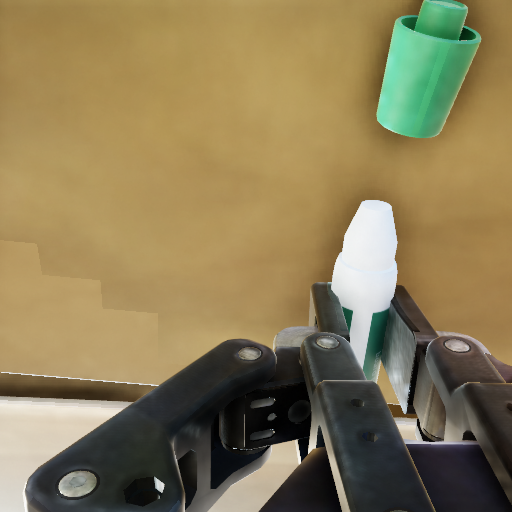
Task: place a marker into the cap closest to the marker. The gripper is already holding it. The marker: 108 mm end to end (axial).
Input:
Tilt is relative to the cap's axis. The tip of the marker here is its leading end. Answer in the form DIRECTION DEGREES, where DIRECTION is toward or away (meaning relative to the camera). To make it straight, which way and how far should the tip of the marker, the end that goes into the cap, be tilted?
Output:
toward 9

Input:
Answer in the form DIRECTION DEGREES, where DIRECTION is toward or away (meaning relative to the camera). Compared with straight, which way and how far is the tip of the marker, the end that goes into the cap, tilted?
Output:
away 9

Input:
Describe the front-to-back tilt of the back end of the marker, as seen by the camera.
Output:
Leaning toward the camera

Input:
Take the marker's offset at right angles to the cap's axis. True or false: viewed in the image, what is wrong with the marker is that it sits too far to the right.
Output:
False

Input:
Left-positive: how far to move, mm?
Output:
-2 mm

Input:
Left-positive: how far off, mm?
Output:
2 mm

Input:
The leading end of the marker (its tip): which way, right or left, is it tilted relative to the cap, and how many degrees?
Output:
Left, 7°

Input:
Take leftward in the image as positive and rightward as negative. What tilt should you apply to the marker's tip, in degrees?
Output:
-7°

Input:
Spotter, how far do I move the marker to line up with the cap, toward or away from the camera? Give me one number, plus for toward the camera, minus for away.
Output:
-4 mm

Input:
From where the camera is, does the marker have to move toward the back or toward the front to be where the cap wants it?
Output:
back

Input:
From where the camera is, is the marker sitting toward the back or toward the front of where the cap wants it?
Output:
front
